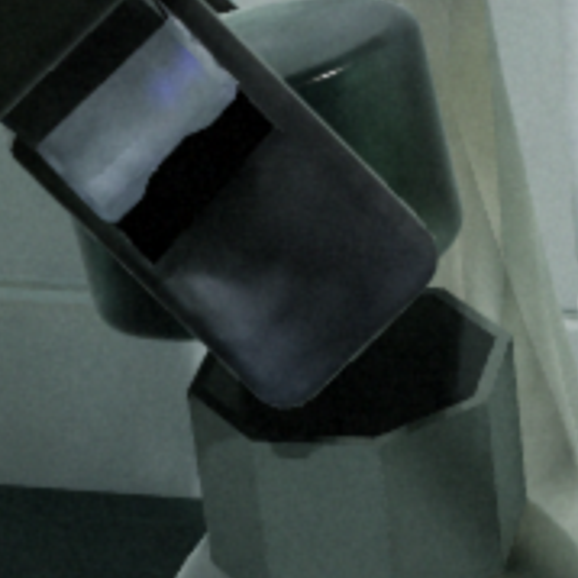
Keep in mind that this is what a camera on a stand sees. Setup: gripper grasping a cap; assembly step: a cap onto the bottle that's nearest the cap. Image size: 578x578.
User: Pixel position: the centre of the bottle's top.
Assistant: (349, 360)
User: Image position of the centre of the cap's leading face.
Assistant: (281, 278)
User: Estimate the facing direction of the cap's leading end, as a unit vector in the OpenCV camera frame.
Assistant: [0.22, 0.92, 0.31]
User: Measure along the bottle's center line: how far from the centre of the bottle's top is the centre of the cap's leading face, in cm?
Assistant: 0.6 cm
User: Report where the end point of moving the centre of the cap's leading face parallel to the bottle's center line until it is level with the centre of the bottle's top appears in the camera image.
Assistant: (287, 328)
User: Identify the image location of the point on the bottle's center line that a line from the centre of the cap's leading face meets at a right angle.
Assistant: (343, 310)
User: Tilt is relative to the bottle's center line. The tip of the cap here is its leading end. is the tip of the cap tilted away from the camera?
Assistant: no
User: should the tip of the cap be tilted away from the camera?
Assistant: yes
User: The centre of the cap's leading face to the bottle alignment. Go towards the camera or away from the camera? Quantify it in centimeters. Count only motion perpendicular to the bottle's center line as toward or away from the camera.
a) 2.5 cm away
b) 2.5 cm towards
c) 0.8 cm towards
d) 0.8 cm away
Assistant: c
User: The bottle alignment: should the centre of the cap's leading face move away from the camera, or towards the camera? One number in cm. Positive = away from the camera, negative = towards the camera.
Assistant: -0.8
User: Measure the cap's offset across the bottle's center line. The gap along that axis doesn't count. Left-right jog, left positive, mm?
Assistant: -6 mm
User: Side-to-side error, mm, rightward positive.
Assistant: -6 mm
